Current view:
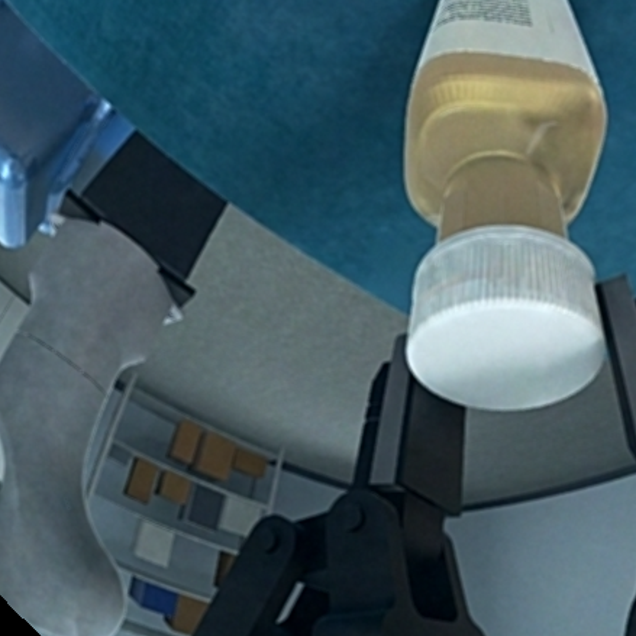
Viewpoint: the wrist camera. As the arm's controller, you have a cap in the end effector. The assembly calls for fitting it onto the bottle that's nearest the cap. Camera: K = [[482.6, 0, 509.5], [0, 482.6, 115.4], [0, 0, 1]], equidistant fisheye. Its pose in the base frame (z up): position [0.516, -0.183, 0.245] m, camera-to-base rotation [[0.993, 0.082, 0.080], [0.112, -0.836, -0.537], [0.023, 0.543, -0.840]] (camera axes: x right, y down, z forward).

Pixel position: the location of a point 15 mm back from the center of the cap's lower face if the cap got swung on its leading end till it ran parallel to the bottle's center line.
[506, 356]
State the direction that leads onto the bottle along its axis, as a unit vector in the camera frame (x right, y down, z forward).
[-0.02, -0.54, 0.84]
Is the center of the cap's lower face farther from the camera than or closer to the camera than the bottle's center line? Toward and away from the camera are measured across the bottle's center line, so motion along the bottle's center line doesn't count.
Closer
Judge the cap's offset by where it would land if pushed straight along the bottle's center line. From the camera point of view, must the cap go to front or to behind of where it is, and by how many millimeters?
To behind, 6.0 mm
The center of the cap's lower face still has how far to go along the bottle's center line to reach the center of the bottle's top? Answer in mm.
11.9 mm
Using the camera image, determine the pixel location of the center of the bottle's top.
[502, 268]
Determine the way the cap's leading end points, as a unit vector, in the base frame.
[0.02, -0.11, -0.99]
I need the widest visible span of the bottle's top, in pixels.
137 px
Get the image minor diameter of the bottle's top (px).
86 px
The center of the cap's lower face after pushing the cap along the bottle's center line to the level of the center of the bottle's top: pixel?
[504, 251]
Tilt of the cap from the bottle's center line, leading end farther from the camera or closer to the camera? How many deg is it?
Farther, 7°
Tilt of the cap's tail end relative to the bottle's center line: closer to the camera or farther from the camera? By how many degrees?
Closer, 7°
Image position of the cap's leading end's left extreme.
[414, 293]
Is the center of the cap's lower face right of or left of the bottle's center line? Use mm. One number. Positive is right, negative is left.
0.5
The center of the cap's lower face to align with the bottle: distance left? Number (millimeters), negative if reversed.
0.5
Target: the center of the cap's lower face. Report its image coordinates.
[505, 293]
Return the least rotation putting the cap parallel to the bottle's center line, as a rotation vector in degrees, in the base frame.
[7, 1, 0]
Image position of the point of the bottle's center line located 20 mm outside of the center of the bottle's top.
[504, 341]
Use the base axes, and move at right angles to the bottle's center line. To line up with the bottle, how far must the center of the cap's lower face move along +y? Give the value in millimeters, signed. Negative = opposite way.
-6.0
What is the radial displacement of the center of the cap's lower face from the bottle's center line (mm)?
6.0 mm
